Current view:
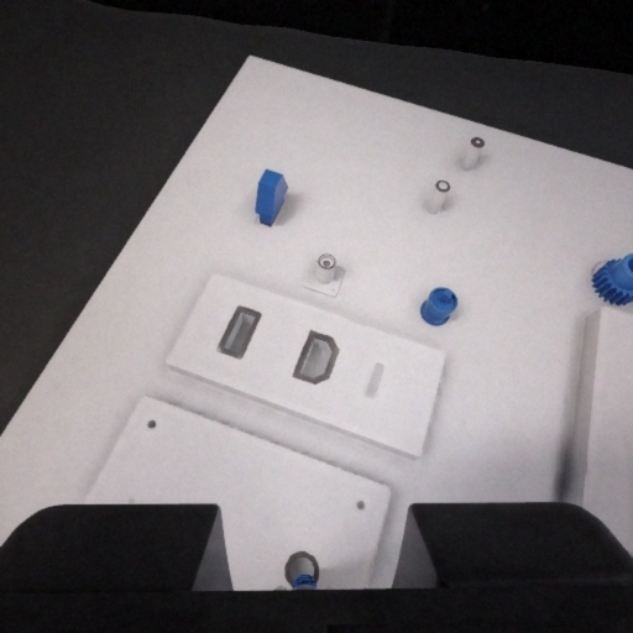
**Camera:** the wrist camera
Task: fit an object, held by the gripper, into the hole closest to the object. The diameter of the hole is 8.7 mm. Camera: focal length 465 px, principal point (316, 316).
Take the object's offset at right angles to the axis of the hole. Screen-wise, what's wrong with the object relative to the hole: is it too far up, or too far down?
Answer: It's too far down on the screen.
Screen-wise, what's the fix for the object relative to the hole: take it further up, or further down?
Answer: Take it further up on the screen.
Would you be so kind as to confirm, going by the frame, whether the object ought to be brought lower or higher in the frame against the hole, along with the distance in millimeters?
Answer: Higher, 4.4 mm
